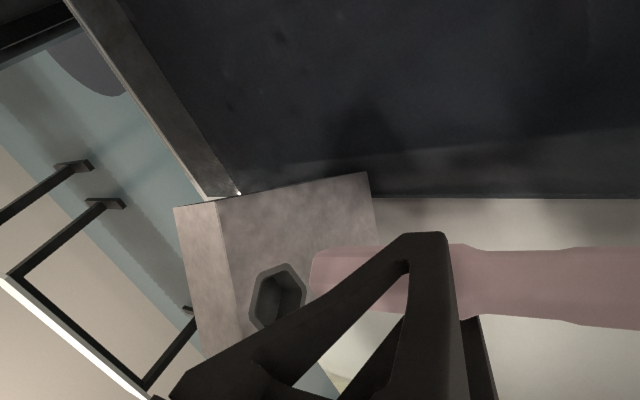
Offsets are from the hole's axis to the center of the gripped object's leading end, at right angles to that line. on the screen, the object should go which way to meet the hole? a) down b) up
a
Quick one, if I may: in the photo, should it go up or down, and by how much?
Down, 11.9 mm
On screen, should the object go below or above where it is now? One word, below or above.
below
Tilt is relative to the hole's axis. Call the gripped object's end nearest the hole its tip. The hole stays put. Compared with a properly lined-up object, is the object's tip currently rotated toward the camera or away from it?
The tip is rotated 2° toward the camera.
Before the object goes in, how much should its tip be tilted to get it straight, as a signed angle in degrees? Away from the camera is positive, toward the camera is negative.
+2°
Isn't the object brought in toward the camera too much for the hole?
No
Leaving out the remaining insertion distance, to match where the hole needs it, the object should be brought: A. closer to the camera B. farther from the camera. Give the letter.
A
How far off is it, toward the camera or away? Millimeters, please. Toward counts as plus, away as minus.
-3.2 mm
